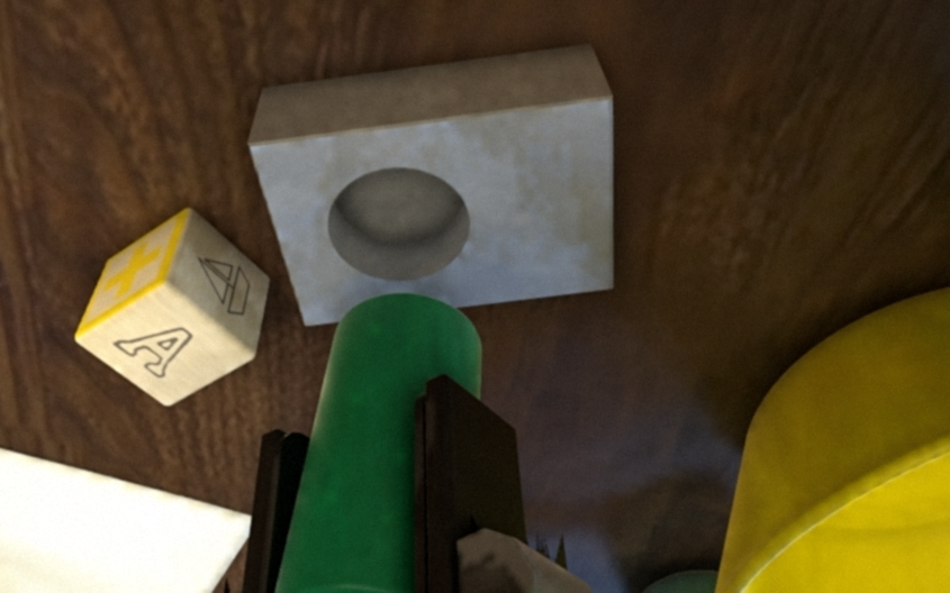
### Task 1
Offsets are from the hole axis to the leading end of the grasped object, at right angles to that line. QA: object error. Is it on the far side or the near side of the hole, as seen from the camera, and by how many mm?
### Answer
Far side, 10.6 mm
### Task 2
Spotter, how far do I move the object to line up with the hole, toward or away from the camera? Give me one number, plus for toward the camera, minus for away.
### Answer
+10.6 mm
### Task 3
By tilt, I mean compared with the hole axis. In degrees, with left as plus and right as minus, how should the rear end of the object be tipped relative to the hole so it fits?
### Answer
-6°
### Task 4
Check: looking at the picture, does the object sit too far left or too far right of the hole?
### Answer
Too far right
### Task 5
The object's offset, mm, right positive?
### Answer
1.7 mm
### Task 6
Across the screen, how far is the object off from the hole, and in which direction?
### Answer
1.7 mm to the right
